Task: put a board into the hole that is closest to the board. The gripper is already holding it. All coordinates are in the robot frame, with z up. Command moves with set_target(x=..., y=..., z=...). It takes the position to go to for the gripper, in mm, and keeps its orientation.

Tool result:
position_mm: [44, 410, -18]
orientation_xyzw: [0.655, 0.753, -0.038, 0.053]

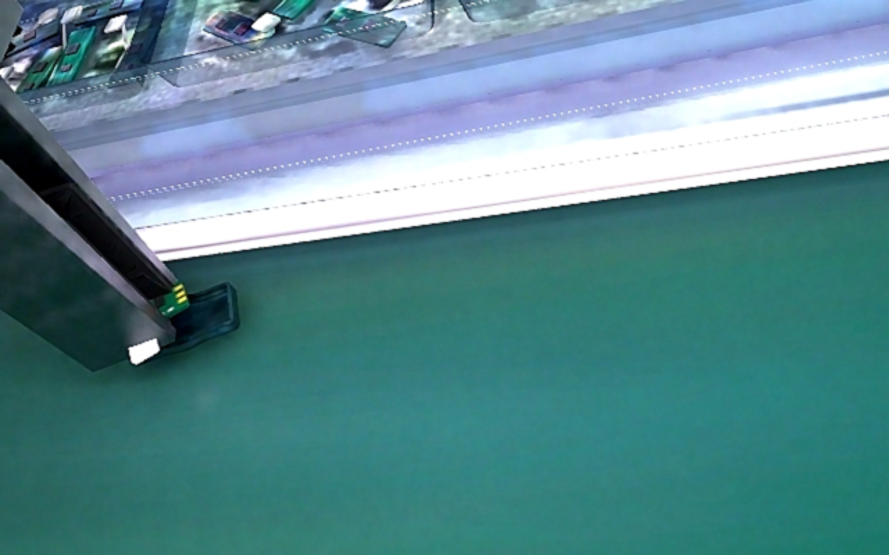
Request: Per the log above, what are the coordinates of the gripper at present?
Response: [44, 410, -18]
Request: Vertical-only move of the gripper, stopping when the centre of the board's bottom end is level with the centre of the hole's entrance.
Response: set_target(x=44, y=410, z=-25)
